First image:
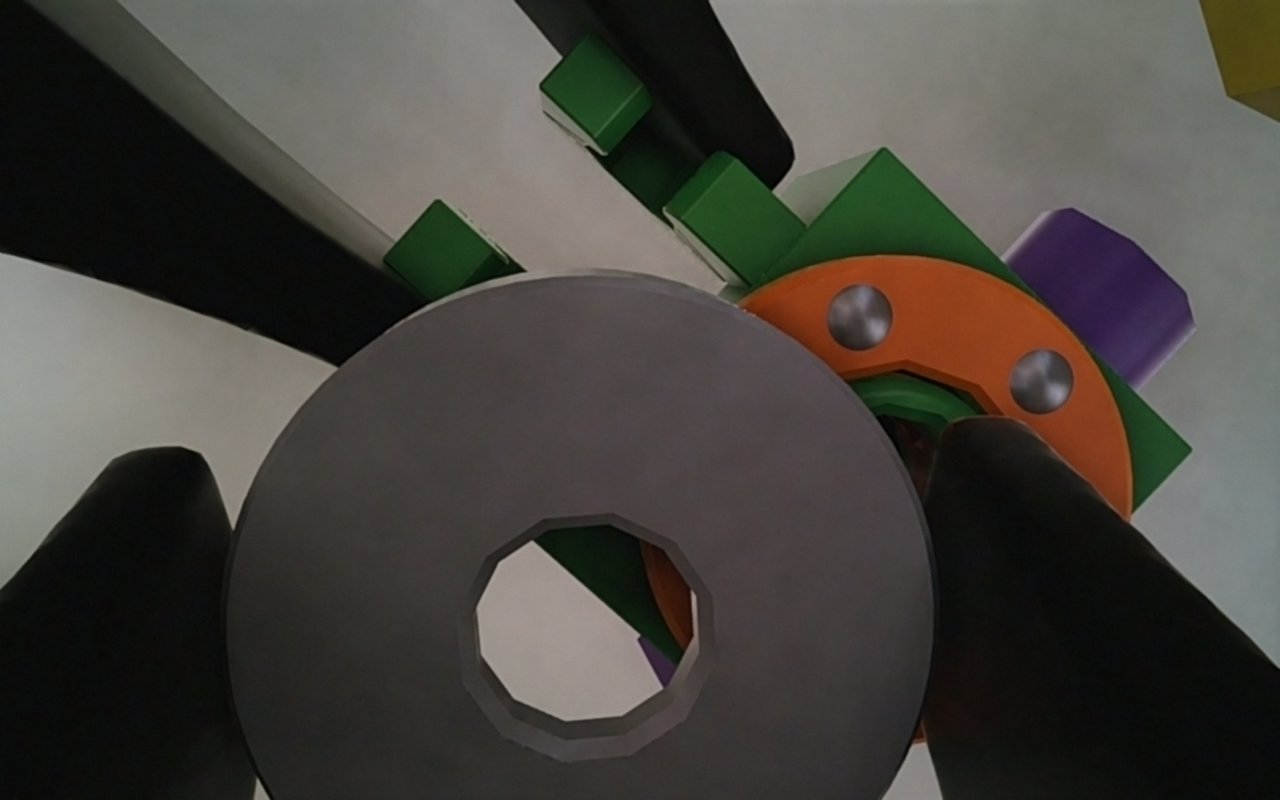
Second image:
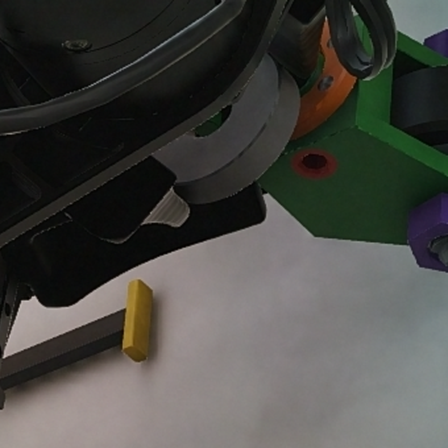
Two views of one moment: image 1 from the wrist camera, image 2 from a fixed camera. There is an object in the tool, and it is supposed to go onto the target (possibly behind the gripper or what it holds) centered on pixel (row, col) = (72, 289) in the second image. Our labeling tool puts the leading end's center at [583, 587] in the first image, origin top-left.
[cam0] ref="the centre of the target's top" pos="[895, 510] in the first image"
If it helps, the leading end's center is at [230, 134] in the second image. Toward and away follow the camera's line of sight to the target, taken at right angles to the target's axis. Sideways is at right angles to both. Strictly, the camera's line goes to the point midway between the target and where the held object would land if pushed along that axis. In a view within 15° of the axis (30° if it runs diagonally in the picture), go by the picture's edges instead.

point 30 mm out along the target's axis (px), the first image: [1056, 628]
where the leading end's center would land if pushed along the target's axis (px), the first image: [582, 571]
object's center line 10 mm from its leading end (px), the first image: [587, 636]
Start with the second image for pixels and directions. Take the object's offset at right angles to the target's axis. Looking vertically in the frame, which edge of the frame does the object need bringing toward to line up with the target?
The top edge
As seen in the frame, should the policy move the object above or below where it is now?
Above
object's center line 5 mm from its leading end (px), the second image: [219, 124]
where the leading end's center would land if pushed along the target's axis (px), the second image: [239, 143]
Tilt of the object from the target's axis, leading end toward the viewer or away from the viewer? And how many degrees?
away, 3 degrees
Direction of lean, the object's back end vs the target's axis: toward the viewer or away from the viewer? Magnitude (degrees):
toward, 3 degrees
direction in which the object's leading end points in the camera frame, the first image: [-0.07, -0.16, 0.98]
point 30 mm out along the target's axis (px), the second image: [226, 8]
